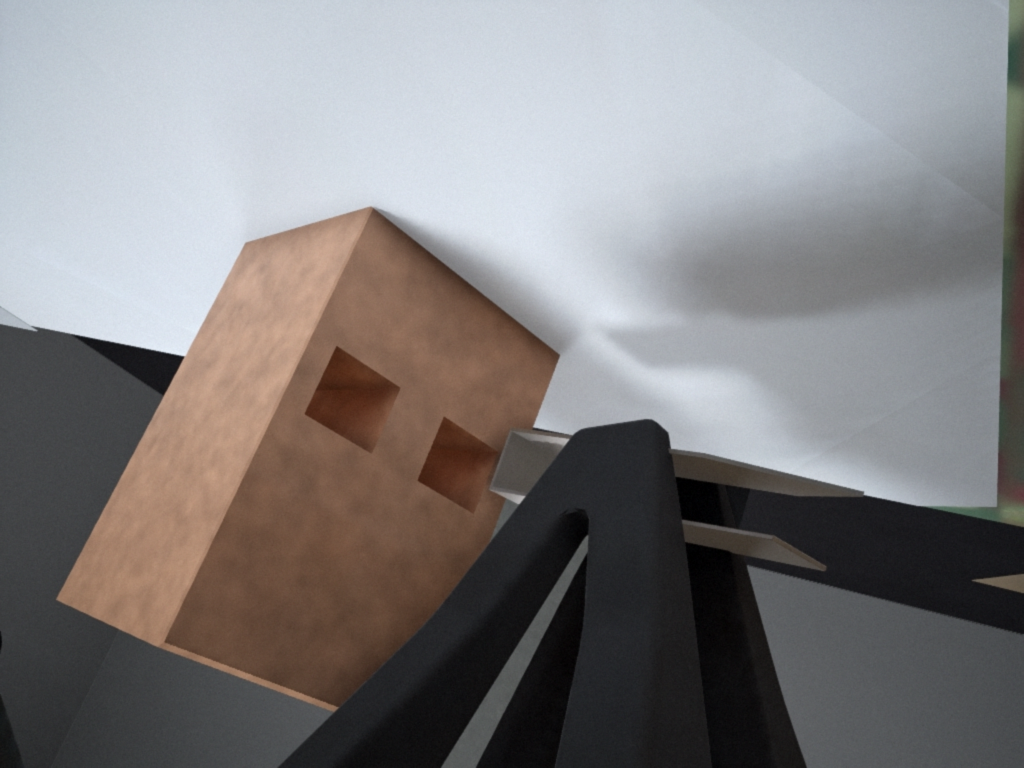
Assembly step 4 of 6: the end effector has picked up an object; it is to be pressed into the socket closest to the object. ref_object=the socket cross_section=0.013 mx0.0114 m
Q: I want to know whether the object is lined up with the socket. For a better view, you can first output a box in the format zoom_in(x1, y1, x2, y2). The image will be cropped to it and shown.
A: zoom_in(320, 240, 810, 730)
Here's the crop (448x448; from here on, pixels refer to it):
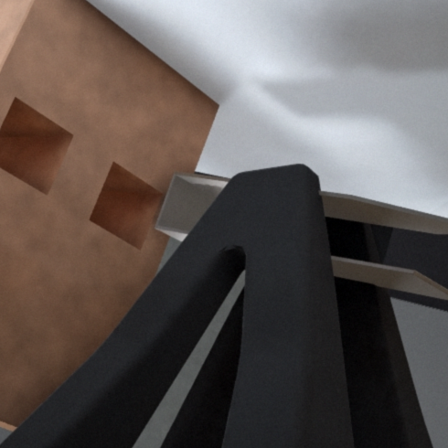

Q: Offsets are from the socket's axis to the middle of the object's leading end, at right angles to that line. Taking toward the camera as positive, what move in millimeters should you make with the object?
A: 5.3 mm

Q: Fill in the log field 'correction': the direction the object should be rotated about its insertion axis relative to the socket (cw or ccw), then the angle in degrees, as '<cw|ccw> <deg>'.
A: cw 5

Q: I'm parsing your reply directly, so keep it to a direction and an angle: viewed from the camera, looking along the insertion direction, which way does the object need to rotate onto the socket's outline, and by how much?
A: clockwise 5°

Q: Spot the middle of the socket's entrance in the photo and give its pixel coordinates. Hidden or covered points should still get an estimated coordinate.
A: (127, 206)

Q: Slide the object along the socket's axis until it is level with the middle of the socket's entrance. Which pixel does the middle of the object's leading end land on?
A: (149, 209)

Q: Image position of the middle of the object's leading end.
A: (188, 211)

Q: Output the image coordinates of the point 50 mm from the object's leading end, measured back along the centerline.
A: (437, 254)

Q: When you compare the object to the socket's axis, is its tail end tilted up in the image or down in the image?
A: down

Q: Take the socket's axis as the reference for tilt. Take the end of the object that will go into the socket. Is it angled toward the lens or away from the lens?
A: Away from the lens

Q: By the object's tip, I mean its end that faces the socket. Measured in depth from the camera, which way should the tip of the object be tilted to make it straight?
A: Toward the camera

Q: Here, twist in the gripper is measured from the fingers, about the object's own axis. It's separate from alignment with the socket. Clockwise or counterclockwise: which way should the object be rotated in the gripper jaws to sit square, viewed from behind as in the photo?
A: Clockwise

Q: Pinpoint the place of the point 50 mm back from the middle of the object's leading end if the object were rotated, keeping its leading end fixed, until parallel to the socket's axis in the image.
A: (446, 229)

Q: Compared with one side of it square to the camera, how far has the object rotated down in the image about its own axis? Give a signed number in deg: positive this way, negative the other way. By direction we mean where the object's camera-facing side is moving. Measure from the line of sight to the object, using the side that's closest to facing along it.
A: -14

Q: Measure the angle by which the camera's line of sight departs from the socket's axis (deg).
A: 39 degrees

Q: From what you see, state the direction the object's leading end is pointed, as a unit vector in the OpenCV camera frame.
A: [-0.63, -0.04, 0.77]
